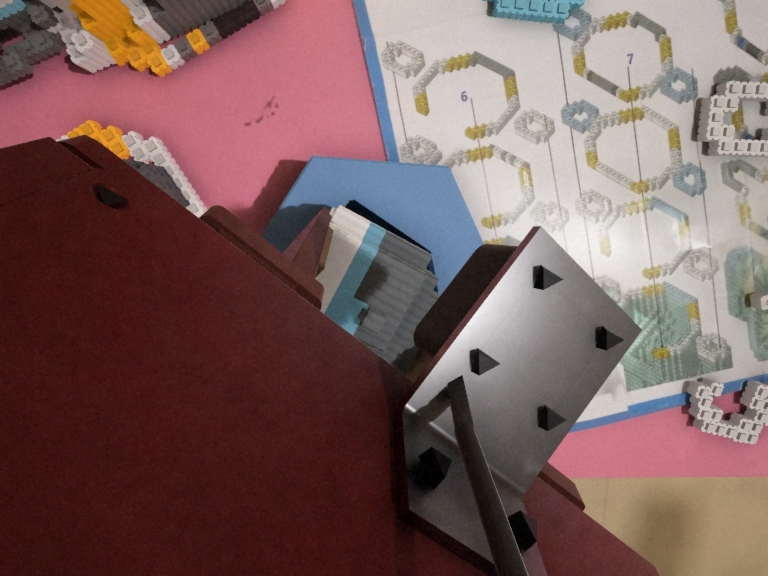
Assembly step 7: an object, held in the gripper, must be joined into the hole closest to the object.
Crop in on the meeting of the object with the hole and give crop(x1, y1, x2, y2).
crop(240, 120, 510, 390)
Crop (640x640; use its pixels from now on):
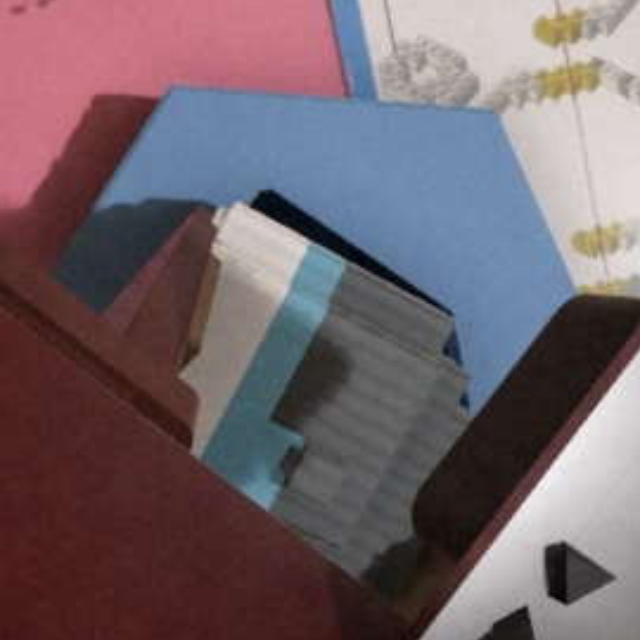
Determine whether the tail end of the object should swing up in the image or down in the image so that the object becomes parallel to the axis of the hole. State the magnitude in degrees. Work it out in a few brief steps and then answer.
Leading end at [305, 388]
20 mm back along its center line: [309, 414]
If it were straight, that would be at [307, 411]
The difference has a component of 3.0 px down in the image
At about 7.31 px/mm, that's 3.0 / 7.31 = 0.4 mm
Its tail end leans asin(0.4 / 20) = 1° that way, so its leading end points up in the image
So: Up, 1°
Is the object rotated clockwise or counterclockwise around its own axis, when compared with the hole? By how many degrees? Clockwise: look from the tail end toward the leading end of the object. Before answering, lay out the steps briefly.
Across its leading end, its midline runs from [166, 316] to [439, 457]
Matched to the hole, that would run from [174, 302] to [431, 469]
So it's rolled about 6° counterclockwise
So: Counterclockwise, 6°
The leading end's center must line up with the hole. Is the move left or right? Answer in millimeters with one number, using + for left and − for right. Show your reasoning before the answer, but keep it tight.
Leading end at [305, 388], hole at [316, 376]
Gap along the axis ≈ 8.8 mm
Pushed straight in, it lands at [304, 379]
Its miss has a component of 11.4 px left
Scale that way ≈ 6.26 px/mm
Offset = 11.4 / 6.26 = 1.8 mm
So: -1.8
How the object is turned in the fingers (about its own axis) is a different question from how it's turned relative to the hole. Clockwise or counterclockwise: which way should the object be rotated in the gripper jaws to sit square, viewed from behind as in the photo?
Clockwise
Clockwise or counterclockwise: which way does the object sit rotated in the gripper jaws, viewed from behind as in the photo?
Counterclockwise
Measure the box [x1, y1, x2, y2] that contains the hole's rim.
[146, 190, 465, 558]
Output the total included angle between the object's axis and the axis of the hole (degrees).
1°
